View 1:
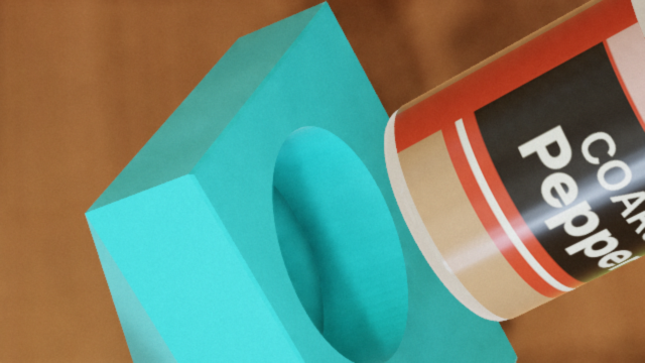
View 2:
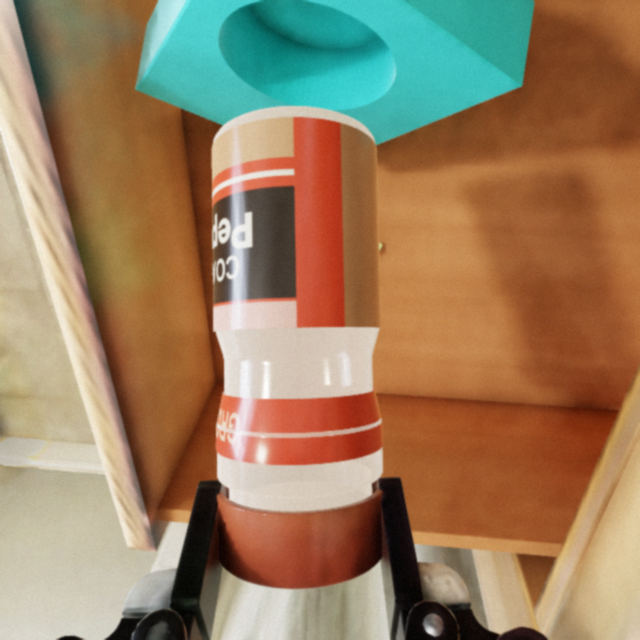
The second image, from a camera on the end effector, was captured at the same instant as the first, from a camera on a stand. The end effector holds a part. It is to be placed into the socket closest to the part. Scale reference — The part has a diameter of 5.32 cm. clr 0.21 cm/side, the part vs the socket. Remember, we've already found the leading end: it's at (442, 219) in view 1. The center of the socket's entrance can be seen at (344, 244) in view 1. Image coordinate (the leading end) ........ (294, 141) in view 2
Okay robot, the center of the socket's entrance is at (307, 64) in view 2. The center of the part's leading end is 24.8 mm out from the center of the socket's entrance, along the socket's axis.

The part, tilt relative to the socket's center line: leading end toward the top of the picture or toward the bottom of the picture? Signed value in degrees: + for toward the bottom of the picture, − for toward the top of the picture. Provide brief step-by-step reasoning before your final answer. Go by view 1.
Leading end at (442, 219)
30 mm back along its center line: (559, 158)
If it were straight, that would be at (564, 179)
The difference has a component of 21.3 px toward the top of the picture
At about 4.64 px/mm, that's 21.3 / 4.64 = 4.6 mm
Its back end leans asin(4.6 / 30) = 9° that way, so its leading end points toward the bottom of the picture
Final answer: 9
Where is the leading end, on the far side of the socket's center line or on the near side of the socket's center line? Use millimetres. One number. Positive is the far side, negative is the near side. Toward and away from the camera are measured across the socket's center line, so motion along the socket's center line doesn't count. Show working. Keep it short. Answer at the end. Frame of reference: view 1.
View 1: leading end at (442, 219), socket at (344, 244)
View 2: leading end at (294, 141), socket at (307, 64)
Let g be the gap along the axis, d the offset away from view 1's camera, and s the offset downward in view 1
s ≈ 1.5 mm
In view 1 it looks 22.8 mm out along the axis: 0.88 g + 0.47 d = 22.8
In view 2 it looks 0.1 mm across the axis (right is positive): 0.65 d - 0.76 s = 0.1
Solving: g = 24.9 mm, d = 1.9 mm
Final answer: 1.9
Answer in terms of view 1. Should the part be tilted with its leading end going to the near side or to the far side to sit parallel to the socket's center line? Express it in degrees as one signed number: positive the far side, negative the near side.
5
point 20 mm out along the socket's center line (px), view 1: (418, 219)
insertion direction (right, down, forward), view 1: [-0.83, 0.30, 0.47]
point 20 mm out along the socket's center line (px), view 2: (297, 124)
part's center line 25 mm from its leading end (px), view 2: (296, 217)
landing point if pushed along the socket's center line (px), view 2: (306, 68)
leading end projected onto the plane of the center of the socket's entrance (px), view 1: (349, 249)
